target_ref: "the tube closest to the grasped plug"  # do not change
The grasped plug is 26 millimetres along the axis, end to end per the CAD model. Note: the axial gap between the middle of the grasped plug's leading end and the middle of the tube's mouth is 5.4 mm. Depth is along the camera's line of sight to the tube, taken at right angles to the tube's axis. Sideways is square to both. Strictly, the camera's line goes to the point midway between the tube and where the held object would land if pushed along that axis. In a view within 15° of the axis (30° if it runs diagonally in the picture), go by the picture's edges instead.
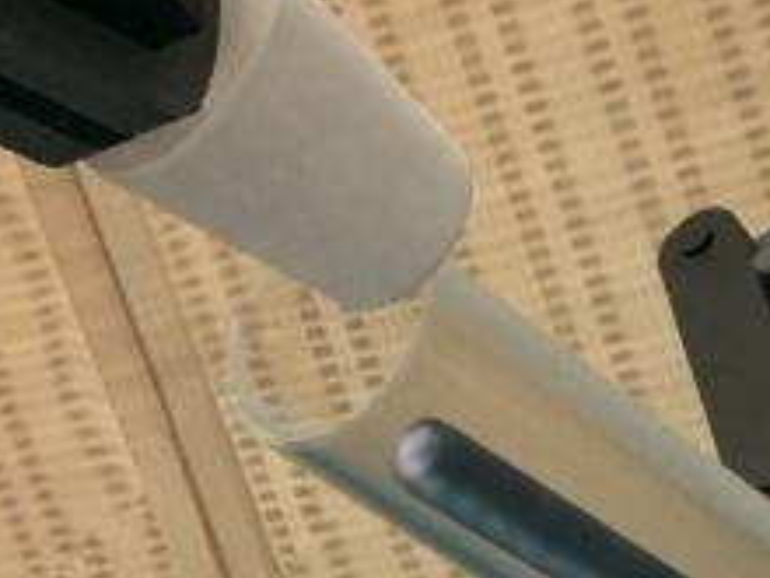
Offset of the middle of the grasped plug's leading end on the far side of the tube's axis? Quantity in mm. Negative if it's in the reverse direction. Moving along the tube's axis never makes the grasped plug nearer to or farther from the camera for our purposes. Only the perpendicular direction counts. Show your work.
Leading end at (404, 229), tube at (321, 327)
Gap along the axis ≈ 5.4 mm
Pushed straight in, it lands at (444, 260)
Its miss has a component of 60.1 px to the near side
Scale that way ≈ 8.56 px/mm
Offset = 60.1 / 8.56 = 7.0 mm
=> -7.0

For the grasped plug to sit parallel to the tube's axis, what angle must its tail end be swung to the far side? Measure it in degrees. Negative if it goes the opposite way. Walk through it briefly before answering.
If it were straight, the grasped plug would be seen about 47° from end-on
It's seen about 56° from end-on
Its tail end leans 56 - 47 = 9° to the far side, so its leading end points to the near side
=> -9

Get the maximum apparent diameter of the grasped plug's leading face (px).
199 px

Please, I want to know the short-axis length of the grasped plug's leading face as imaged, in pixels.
110 px

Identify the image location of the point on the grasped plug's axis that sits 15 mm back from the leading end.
(271, 128)

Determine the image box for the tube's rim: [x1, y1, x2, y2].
[231, 223, 415, 432]
